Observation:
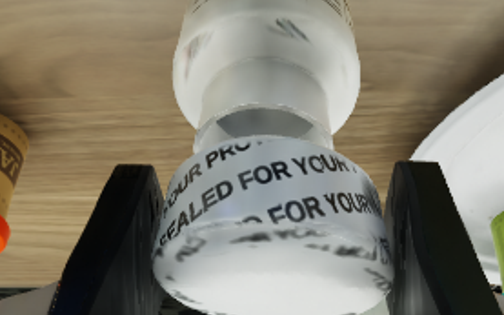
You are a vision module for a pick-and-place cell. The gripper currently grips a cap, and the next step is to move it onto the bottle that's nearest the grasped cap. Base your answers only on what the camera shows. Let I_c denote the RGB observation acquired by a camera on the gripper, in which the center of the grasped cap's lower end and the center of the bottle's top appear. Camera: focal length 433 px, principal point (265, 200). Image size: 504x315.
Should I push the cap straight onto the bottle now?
Not yet. Move the cap 2.1 mm left and 7.0 mm away from the camera. Then guide it straight on.

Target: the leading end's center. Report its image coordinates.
(273, 203)

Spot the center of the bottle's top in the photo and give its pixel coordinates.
(263, 156)

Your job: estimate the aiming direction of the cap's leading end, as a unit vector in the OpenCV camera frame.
[0.04, -0.81, 0.59]

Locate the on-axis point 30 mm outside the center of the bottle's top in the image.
(259, 283)

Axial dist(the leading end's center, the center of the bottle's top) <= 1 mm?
No

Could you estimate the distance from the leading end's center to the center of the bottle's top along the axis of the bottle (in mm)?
17.4 mm

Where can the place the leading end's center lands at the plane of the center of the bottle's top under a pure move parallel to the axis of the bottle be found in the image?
(273, 134)

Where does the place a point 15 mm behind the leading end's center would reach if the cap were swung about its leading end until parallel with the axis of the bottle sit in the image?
(272, 279)
